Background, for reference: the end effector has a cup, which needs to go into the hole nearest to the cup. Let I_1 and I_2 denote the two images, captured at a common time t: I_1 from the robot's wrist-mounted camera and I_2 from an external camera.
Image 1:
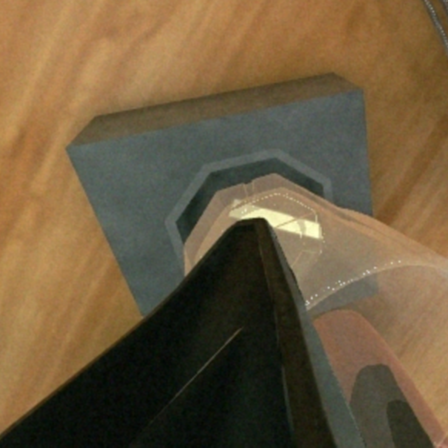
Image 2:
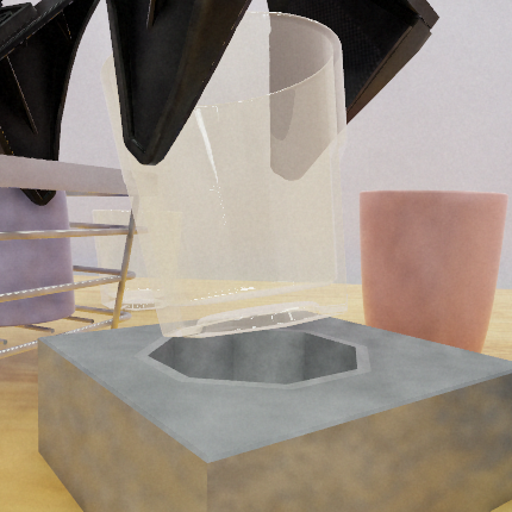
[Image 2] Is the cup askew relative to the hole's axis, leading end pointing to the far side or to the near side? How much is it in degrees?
6.3 degrees to the near side
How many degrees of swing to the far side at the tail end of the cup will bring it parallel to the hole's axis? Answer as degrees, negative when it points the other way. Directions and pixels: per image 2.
-6.3
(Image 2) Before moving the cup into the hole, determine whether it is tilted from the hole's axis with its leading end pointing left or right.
Right
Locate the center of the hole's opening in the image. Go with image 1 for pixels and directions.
(258, 227)
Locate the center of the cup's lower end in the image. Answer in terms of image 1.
(260, 241)
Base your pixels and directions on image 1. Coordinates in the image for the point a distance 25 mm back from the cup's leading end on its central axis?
(279, 270)
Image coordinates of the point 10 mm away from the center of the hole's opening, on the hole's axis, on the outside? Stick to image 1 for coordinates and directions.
(261, 239)
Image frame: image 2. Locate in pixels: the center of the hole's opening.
(256, 351)
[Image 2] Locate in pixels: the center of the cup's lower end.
(259, 320)
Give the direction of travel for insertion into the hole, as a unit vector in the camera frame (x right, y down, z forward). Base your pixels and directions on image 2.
[-0.03, 1.00, 0.08]
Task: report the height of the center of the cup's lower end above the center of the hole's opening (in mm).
10.8
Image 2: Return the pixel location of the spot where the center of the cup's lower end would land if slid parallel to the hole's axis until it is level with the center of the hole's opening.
(258, 351)
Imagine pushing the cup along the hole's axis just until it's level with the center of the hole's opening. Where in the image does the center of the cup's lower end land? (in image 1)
(257, 228)
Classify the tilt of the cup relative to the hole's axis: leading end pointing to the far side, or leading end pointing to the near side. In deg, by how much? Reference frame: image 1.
4.2 degrees to the far side
